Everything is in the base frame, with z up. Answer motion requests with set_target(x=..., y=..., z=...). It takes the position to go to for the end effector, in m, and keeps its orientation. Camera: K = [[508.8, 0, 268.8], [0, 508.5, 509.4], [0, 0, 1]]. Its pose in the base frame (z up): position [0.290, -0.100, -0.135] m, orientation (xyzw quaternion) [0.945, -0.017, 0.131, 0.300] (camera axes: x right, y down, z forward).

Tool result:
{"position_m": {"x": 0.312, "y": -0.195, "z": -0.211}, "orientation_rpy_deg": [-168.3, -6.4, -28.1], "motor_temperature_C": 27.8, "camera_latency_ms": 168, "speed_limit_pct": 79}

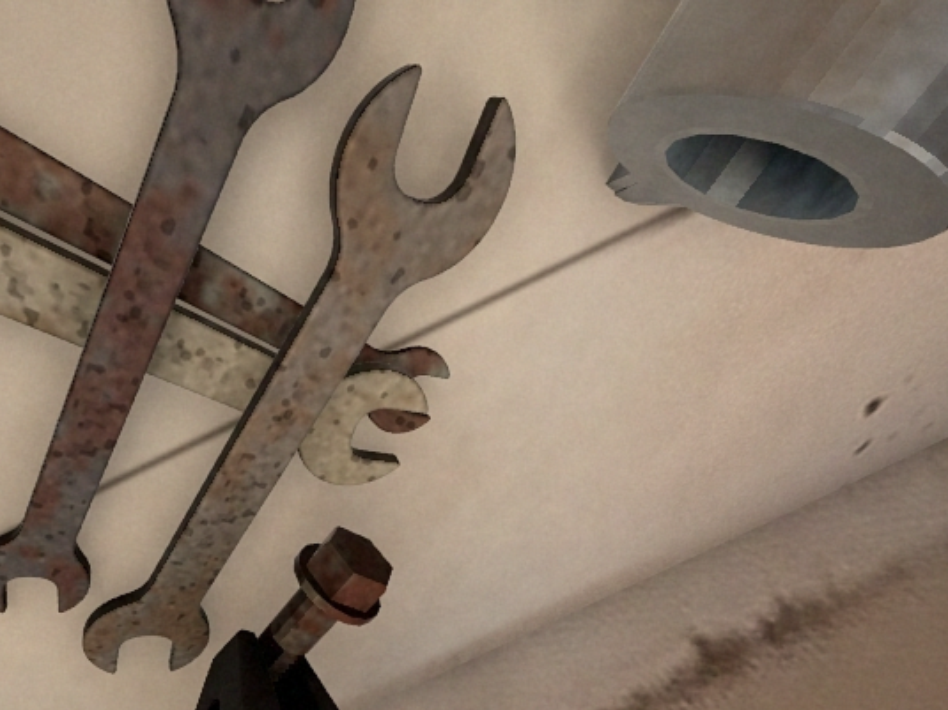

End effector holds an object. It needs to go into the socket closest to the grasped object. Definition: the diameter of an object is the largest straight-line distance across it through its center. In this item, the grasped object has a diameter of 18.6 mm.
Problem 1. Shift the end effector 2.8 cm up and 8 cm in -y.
set_target(x=0.312, y=-0.275, z=-0.183)
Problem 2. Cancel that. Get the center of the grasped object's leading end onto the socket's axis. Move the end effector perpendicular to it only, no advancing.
set_target(x=0.328, y=-0.202, z=-0.207)
